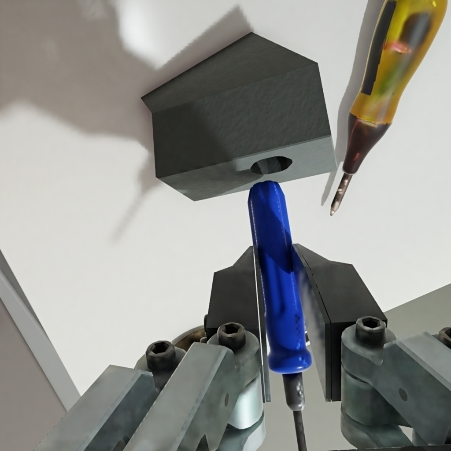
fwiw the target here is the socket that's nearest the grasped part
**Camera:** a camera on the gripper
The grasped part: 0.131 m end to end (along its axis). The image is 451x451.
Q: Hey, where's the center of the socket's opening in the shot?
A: [271, 165]

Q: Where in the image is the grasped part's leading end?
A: [264, 183]

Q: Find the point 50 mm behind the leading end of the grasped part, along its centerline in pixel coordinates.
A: [283, 318]

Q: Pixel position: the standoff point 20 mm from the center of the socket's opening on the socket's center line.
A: [278, 216]

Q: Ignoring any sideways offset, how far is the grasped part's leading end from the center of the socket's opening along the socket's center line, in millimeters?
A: 6 mm

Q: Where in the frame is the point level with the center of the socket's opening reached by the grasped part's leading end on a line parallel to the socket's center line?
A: [262, 169]

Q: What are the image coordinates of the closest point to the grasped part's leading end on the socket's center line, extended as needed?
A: [273, 180]

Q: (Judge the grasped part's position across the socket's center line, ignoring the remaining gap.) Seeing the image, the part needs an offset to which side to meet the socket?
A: The right

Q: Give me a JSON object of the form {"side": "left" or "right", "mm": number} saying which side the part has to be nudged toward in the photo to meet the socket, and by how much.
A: {"side": "right", "mm": 4}

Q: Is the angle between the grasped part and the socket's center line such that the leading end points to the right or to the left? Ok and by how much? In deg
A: left, 1°

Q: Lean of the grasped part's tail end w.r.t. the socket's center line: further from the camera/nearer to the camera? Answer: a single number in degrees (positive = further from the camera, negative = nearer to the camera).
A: 1

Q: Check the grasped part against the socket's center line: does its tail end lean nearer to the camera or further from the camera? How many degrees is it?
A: further, 1°

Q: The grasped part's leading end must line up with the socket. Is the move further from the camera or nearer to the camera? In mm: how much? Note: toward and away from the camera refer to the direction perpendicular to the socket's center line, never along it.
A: nearer, 3 mm

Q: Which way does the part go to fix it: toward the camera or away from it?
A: Toward the camera, 3 mm.
